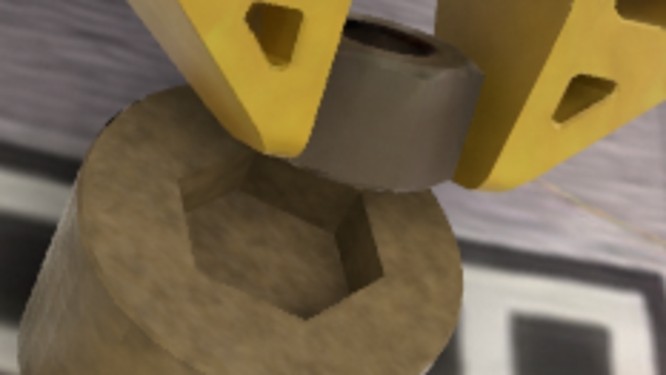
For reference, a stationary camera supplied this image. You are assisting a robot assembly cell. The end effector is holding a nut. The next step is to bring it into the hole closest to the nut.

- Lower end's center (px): (352, 158)
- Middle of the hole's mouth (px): (282, 228)
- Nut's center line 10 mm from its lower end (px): (376, 64)
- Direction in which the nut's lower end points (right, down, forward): [-0.29, 0.91, 0.31]
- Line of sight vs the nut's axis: 73°
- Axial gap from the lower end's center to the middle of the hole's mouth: 5.1 mm
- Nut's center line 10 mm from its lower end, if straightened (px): (389, 92)
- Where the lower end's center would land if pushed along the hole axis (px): (333, 189)
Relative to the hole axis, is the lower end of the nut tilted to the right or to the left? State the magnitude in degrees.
Right, 14°
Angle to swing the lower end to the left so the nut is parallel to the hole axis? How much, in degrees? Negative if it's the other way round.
14
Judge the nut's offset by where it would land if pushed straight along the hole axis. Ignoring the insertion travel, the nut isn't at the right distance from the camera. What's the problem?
It's too far from the camera.
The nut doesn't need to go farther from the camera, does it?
No, it doesn't.
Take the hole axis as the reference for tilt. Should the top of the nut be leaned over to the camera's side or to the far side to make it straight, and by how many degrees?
To the camera's side, 25 degrees.
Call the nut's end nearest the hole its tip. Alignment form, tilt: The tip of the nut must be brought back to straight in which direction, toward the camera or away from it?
The tip must be brought back 25° away from the camera.
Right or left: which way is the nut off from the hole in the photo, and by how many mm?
Right, 2.6 mm
